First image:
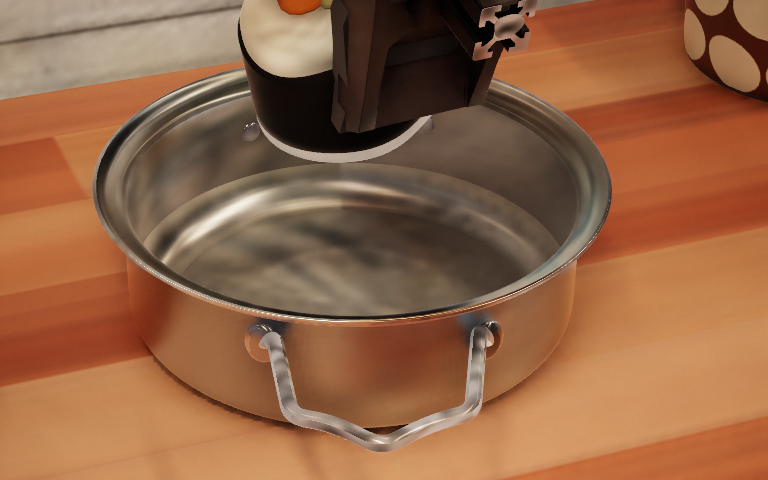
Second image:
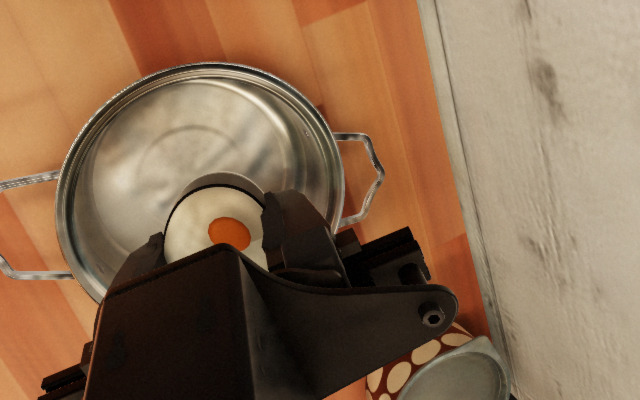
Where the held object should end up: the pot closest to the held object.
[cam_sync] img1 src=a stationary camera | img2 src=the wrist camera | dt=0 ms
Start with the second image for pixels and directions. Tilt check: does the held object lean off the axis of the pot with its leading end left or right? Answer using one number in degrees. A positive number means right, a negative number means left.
16
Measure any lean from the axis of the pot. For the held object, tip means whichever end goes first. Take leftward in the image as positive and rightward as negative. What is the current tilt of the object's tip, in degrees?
-16°
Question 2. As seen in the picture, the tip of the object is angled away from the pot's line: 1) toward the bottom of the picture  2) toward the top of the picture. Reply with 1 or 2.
1
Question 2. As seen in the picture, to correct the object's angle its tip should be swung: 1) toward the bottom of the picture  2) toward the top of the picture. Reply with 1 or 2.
2
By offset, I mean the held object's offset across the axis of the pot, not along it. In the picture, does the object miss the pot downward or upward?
It misses downward in the picture.
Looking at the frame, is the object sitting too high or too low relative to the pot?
Too low
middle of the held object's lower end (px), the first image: [356, 96]
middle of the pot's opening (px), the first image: [352, 176]
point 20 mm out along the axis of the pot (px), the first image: [353, 83]
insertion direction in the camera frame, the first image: [-0.02, 0.84, 0.54]
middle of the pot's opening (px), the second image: [211, 208]
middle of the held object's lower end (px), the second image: [227, 228]
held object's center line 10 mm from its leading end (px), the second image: [226, 237]
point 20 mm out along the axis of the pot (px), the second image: [226, 231]
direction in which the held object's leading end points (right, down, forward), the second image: [-0.10, -0.23, 0.97]
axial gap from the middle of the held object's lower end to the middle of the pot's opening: 16 mm
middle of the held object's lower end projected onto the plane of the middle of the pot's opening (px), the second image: [215, 209]
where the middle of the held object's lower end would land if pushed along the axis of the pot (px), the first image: [355, 172]
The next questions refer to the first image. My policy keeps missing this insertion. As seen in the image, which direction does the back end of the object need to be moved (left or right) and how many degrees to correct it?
Right, 8 degrees
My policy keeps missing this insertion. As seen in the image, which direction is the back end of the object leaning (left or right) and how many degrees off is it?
Left, 8 degrees
